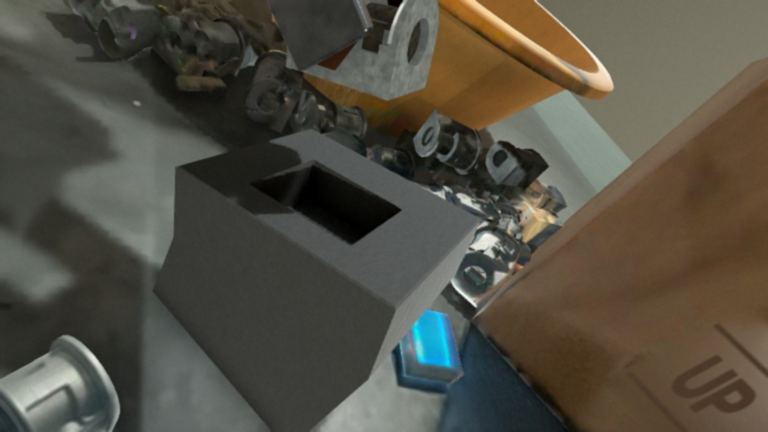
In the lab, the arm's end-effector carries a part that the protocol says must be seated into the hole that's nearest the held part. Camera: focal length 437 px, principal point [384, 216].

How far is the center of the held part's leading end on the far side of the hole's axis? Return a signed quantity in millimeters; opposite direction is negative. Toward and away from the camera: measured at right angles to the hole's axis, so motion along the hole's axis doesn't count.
19
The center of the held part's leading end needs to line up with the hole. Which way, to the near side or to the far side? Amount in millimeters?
19 mm to the near side
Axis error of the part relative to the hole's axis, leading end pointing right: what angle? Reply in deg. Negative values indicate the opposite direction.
5.3
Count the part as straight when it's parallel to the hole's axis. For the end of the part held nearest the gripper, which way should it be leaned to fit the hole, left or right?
right
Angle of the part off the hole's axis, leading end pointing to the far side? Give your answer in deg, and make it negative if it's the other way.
-1.8
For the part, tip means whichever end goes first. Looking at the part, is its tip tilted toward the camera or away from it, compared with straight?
toward
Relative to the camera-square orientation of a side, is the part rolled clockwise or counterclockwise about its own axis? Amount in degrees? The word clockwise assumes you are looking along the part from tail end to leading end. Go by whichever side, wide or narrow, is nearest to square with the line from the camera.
29.2 degrees clockwise
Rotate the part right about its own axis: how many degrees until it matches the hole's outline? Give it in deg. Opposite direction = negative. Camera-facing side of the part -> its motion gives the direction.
-2.7
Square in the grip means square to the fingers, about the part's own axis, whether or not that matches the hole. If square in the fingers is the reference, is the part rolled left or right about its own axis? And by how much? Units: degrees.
2.2 degrees right
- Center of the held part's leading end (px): [358, 77]
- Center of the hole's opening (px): [329, 197]
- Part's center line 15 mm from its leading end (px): [365, 29]
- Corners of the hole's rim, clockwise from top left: [248, 183], [313, 159], [403, 209], [350, 246]
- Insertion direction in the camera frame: [-0.27, 0.81, 0.51]
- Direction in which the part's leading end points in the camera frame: [-0.18, 0.85, 0.50]
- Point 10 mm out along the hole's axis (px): [335, 170]
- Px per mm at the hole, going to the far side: 1.5
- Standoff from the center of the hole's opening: 36 mm
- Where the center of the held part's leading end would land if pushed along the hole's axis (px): [335, 172]
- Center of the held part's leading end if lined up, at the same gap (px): [354, 94]
